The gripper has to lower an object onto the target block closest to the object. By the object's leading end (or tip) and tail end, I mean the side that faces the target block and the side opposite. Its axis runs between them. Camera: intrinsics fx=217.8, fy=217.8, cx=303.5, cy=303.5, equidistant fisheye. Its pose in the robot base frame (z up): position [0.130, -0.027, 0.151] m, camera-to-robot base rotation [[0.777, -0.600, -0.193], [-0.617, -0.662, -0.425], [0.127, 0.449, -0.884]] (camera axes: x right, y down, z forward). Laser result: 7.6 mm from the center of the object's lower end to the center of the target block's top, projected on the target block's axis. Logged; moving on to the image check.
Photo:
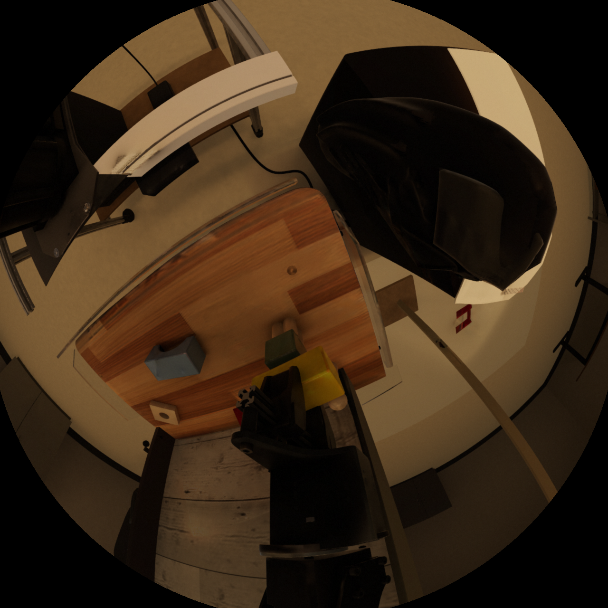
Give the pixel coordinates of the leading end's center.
(293, 373)
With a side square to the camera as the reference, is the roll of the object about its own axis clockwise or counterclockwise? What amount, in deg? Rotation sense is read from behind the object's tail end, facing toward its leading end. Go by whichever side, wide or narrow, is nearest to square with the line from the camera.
23° counterclockwise
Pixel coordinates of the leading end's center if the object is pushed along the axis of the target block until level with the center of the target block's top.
(292, 367)
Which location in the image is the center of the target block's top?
(288, 367)
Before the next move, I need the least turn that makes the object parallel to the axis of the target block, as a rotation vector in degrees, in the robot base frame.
[2, -2, 0]
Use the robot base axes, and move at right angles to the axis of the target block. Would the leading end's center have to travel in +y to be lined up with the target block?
yes
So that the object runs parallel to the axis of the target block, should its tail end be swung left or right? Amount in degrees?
1° left
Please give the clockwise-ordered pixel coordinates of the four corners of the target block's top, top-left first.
(263, 363), (296, 348), (312, 371), (281, 384)
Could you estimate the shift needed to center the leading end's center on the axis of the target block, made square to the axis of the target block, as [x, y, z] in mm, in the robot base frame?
[-3.0, 2.0, 0.0]
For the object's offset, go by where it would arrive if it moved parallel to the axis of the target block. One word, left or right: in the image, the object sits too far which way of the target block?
right
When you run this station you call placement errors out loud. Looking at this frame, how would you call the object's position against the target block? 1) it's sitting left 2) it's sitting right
2
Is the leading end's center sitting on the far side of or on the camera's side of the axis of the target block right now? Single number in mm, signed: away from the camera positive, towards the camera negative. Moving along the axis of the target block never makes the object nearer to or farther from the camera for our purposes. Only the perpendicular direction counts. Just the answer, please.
0
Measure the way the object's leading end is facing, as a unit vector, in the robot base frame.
[-0.04, -0.03, -1.00]
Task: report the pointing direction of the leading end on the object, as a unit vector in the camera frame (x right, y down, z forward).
[-0.13, -0.41, 0.90]
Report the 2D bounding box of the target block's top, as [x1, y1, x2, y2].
[263, 348, 312, 384]
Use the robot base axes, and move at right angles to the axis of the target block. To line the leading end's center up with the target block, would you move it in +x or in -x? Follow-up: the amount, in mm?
3 mm -x
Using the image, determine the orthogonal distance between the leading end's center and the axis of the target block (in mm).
4
